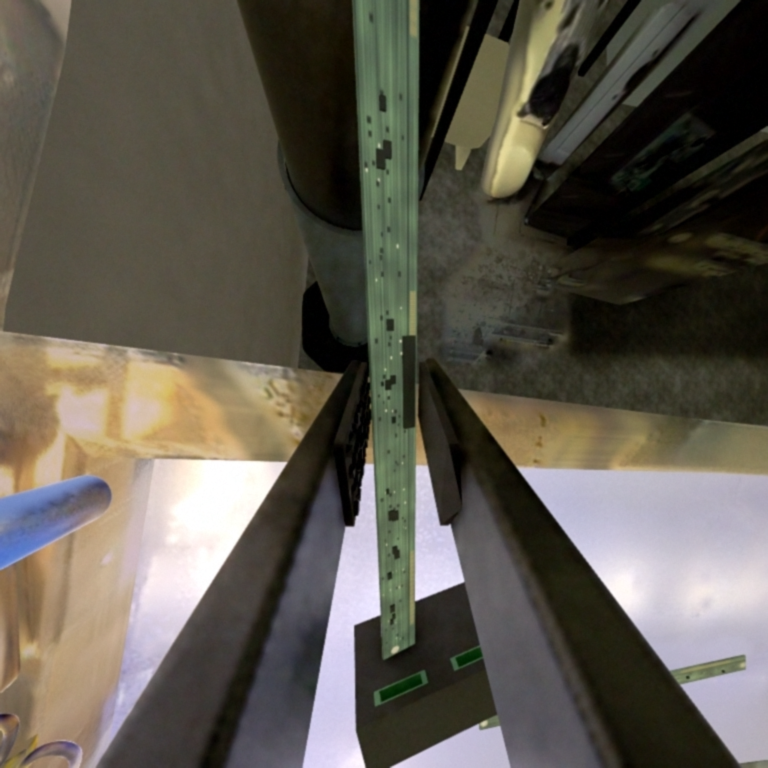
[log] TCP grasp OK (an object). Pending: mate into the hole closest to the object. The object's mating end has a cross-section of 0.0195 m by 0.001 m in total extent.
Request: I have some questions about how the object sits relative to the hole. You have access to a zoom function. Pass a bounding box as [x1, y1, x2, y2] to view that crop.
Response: [260, 538, 490, 768]
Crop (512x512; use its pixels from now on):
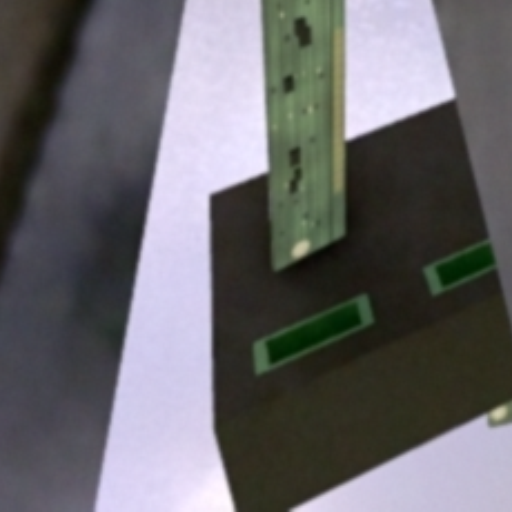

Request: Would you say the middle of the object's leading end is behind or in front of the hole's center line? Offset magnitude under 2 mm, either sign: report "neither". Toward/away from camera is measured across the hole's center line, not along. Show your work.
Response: Leading end at x=309, y=250, hole at x=313, y=332
Gap along the axis ≈ 3.9 mm
Pushed straight in, it lands at x=312, y=264
Its miss has a component of 61.7 px away from the viewer
Scale that way ≈ 5.07 px/mm
Offset = 61.7 / 5.07 = 12.2 mm
Answer: behind

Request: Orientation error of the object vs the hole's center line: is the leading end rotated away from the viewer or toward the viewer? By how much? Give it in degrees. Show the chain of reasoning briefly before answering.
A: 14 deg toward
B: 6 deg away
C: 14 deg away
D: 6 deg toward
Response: If it were straight, the object would be seen about 40° from end-on
It's seen about 26° from end-on
Its tail end leans 40 - 26 = 14° toward the viewer, so its leading end points away from the viewer
Answer: C

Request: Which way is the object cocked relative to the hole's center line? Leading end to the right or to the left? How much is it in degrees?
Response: 8 deg left

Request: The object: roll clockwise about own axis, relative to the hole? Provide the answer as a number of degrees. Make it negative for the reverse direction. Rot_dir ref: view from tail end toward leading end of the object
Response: -9

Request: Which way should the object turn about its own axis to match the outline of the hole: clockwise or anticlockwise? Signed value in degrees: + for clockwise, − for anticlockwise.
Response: 9
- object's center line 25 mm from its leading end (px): x=307, y=181
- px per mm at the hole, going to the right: 4.6
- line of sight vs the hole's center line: 36 deg
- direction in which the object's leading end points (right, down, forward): [0.03, 0.97, 0.25]
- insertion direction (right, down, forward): [0.23, 0.97, 0.04]
